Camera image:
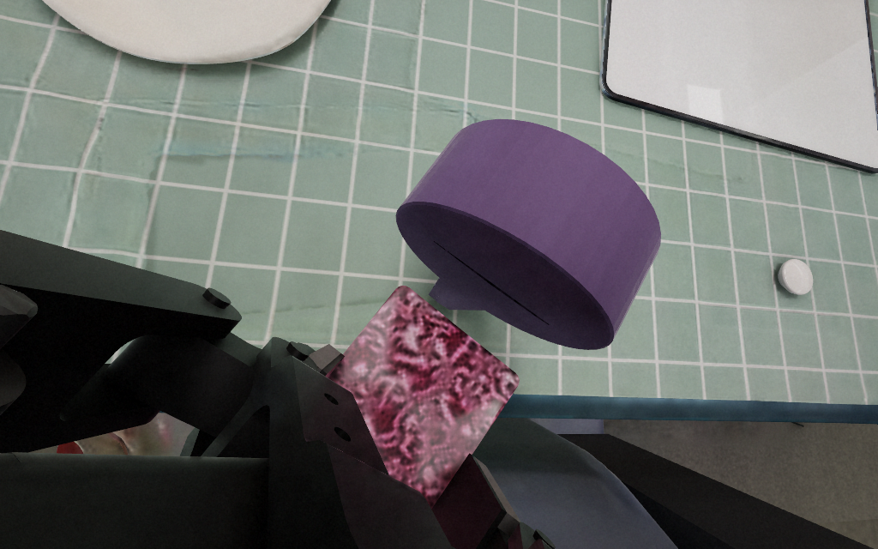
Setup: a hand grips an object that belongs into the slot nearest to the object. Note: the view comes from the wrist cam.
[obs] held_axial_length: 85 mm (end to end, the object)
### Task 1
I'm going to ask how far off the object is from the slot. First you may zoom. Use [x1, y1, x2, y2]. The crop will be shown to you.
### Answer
[290, 190, 630, 530]
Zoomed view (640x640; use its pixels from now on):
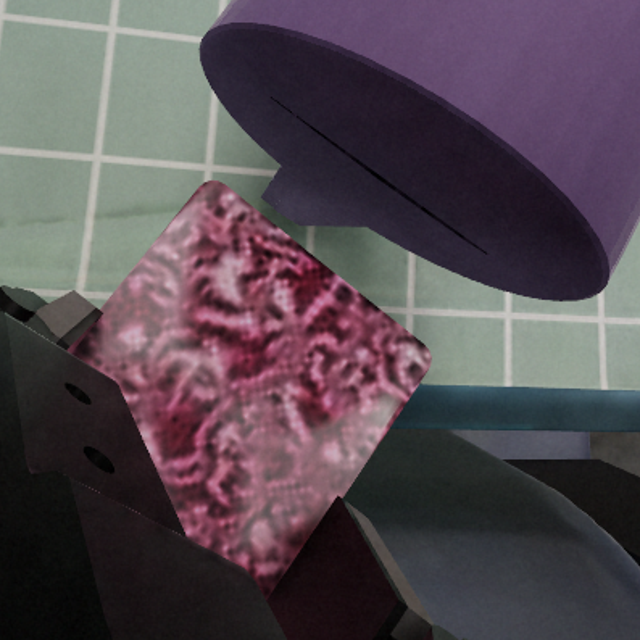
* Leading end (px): [325, 264]
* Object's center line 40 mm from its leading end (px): [192, 443]
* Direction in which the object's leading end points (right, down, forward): [0.61, -0.77, 0.17]
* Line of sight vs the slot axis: 73°
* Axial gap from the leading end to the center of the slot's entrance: 21.8 mm
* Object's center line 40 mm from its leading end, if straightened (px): [203, 455]
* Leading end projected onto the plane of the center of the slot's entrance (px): [384, 172]
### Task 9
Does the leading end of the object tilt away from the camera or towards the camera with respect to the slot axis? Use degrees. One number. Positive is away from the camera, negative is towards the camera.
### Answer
-3
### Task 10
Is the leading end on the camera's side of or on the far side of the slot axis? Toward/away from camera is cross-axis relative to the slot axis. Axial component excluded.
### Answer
Camera's side
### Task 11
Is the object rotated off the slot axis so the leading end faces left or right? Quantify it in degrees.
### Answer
Right, 4°
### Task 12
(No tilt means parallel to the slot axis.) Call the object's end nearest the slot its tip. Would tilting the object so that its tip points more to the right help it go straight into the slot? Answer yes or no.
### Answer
no
